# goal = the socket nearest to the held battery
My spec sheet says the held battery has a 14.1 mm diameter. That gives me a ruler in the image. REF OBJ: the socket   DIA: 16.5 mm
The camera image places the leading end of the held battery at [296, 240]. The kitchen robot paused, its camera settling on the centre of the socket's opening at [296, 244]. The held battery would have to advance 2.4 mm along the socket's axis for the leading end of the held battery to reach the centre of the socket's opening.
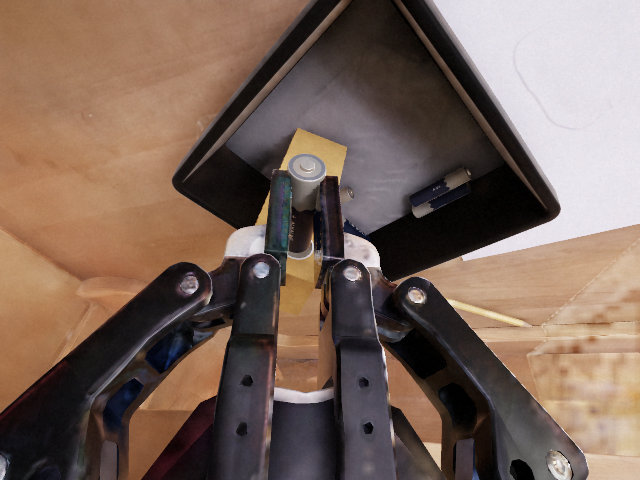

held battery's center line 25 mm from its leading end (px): [301, 208]
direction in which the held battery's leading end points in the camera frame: [-0.14, 0.54, 0.83]
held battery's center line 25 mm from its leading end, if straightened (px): [310, 206]
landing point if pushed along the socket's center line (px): [295, 243]
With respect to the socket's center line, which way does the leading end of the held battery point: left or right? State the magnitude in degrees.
right, 8°
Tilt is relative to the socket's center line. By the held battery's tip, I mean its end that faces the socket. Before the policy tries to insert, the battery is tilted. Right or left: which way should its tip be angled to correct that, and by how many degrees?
Left, 8 degrees
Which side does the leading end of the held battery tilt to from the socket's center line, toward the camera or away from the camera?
away
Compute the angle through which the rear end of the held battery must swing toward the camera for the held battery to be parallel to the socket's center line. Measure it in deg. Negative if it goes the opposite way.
-7
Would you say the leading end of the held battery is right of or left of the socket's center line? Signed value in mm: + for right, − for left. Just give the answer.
-0.5
